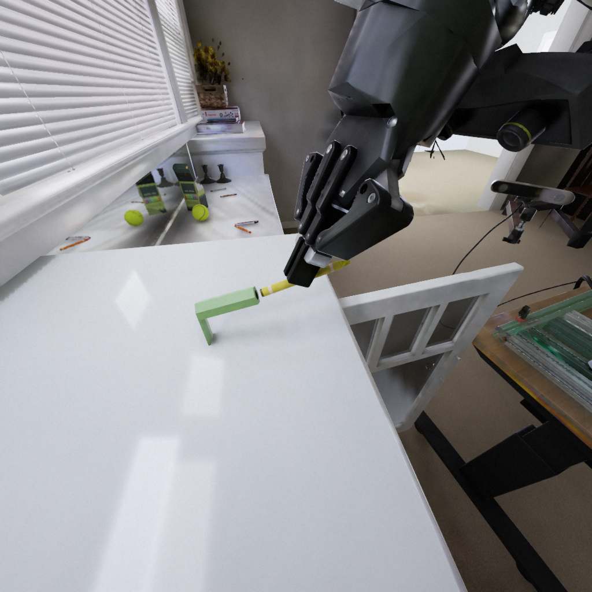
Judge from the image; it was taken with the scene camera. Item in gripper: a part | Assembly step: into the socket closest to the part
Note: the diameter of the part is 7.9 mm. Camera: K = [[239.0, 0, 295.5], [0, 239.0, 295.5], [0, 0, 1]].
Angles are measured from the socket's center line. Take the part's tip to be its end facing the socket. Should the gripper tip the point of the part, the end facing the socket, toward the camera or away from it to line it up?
Away from it
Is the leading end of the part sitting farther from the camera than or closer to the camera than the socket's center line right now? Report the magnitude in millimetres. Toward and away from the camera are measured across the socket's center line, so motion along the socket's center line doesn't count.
Can't tell exactly from this view: somewhere between 3.0 mm closer and 15.0 mm farther. A closer look or another angle would help.
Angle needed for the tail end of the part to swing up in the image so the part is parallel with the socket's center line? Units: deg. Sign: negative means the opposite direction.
-4.6
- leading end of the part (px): (260, 293)
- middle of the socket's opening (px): (256, 294)
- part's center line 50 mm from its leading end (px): (313, 274)
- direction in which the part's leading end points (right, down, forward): [-0.94, 0.34, -0.04]
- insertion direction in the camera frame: [-0.96, 0.26, 0.06]
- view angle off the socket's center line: 77.9°
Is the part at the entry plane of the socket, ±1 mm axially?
no
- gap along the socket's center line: 4.2 mm
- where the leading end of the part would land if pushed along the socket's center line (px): (256, 294)
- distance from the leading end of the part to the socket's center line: 0.4 mm
